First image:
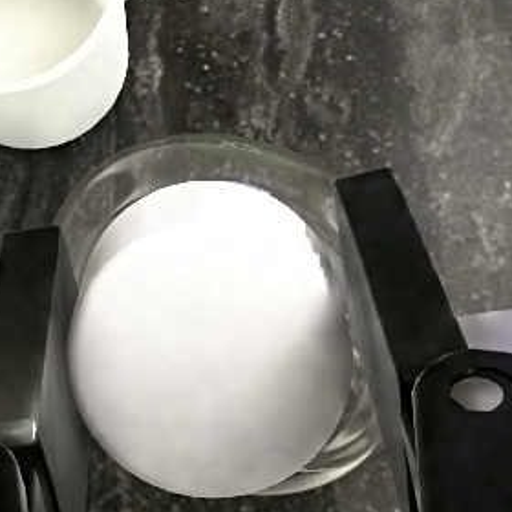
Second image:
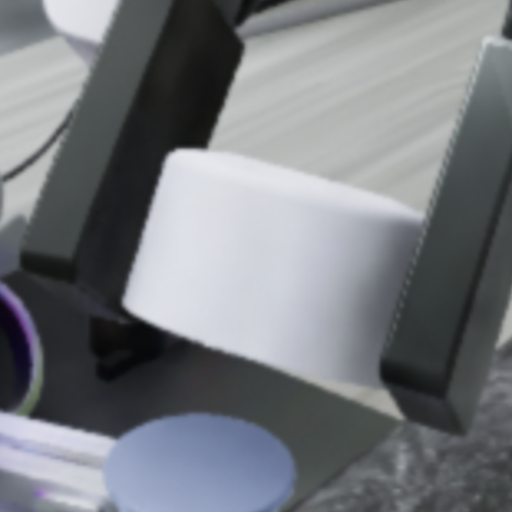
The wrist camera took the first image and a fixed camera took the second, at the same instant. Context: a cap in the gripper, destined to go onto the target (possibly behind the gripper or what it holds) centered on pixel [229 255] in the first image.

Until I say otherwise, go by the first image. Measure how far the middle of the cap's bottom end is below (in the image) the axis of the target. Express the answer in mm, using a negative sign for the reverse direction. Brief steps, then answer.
Lower end at [209, 306], target at [229, 255]
Gap along the axis ≈ 11.6 mm
Pushed straight on, it lands at [208, 316]
Its miss has a component of 61.1 px toward the bottom of the picture
Scale that way ≈ 7.65 px/mm
Offset = 61.1 / 7.65 = 8.0 mm
So: 8.0
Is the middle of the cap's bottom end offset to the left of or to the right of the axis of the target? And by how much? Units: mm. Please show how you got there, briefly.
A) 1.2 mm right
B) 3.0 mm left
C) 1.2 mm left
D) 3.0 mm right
Lower end at [209, 306], target at [229, 255]
Gap along the axis ≈ 11.6 mm
Pushed straight on, it lands at [208, 316]
Its miss has a component of 22.8 px left
Scale that way ≈ 7.49 px/mm
Offset = 22.8 / 7.49 = 3.0 mm
So: B
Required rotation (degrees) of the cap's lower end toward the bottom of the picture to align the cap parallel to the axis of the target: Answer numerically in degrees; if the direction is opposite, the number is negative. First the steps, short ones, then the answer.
Lower end at [209, 306]
10 mm back along its center line: [208, 338]
If it were straight, that would be at [209, 296]
The difference has a component of 40.5 px toward the bottom of the picture
At about 8.96 px/mm, that's 40.5 / 8.96 = 4.5 mm
Its tail end leans asin(4.5 / 10) = 27° that way, so its lower end points toward the top of the picture
So: 27
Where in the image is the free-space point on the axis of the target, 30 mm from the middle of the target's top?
[235, 213]
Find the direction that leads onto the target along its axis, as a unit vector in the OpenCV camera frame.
[0.07, 0.37, 0.93]
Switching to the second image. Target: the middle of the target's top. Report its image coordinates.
[199, 464]
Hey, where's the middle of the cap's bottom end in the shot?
[264, 344]
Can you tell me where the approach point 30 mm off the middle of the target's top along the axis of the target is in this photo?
[202, 208]
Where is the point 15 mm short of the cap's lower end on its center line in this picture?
[302, 210]
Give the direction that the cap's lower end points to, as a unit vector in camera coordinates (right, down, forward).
[-0.27, 0.96, -0.06]
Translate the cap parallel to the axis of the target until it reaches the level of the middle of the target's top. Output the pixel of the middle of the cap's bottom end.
[262, 437]
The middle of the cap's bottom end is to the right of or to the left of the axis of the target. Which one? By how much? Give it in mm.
Right, 6.8 mm
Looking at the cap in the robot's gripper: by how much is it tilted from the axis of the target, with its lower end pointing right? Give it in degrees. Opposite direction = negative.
-15
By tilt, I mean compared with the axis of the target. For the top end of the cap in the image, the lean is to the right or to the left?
right
